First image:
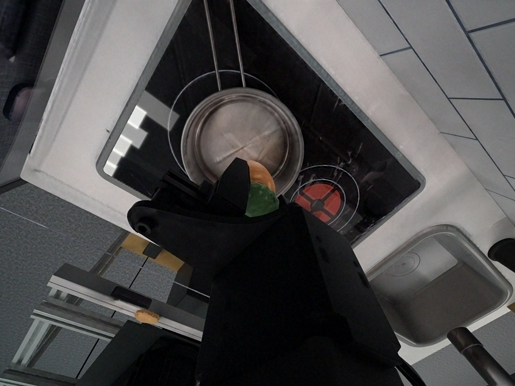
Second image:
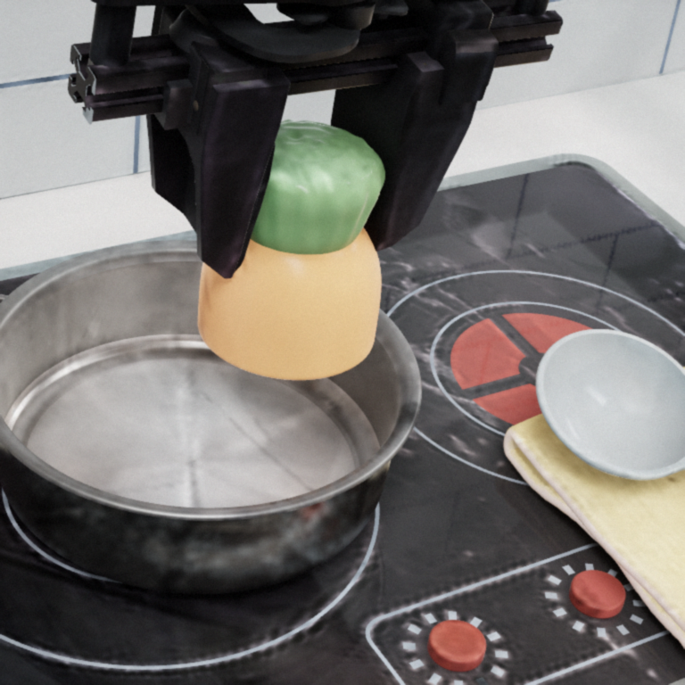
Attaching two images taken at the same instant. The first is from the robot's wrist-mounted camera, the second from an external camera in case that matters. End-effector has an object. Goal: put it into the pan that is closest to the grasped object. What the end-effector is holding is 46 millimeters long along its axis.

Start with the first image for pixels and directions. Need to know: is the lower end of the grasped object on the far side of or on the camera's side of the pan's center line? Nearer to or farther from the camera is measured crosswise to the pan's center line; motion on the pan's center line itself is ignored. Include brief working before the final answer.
The first image: leading end at (247,184), pan at (242,156)
The second image: leading end at (286,332), pan at (198,367)
Let g be the gap along the axis, d the offset away from the first image's camera, and s the offset to the right in the first image
s ≈ 2.9 mm
In the first image it looks 21.0 mm out along the axis: 0.27 g + 0.96 d - 0.03 s = 21.0
In the second image it looks 9.0 mm out along the axis: 0.79 g - 0.23 d + 0.57 s = 9.0
Solving: g = 14.5 mm, d = 17.9 mm
Answer: far side
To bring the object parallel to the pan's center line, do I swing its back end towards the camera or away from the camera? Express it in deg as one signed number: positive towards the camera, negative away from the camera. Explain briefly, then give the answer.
If it were straight, the object would be seen about 24° from end-on
It's seen about 22° from end-on
Its back end leans 24 - 22 = 2° towards the camera, so its leading end points away from the camera
Answer: -2
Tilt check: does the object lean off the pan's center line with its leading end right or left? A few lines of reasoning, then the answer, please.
Leading end at (247,184)
30 mm back along its center line: (251,201)
If it were straight, that would be at (248,202)
The difference has a component of 3.2 px right
At about 1.58 px/mm, that's 3.2 / 1.58 = 2.0 mm
Its back end leans asin(2.0 / 30) = 4° that way, so its leading end points left
Answer: left
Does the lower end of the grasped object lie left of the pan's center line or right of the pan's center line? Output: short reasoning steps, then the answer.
Leading end at (247,184), pan at (242,156)
Gap along the axis ≈ 14.4 mm
Pushed straight in, it lands at (247,177)
Its miss has a component of 3.6 px right
Scale that way ≈ 1.24 px/mm
Offset = 3.6 / 1.24 = 2.9 mm
Answer: right
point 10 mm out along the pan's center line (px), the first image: (242,159)
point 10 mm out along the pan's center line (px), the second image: (202,330)
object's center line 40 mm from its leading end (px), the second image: (303,162)
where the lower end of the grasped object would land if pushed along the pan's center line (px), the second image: (279,385)
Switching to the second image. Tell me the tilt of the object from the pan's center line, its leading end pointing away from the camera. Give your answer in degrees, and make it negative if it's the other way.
-4
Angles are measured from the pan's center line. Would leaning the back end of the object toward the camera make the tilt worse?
No
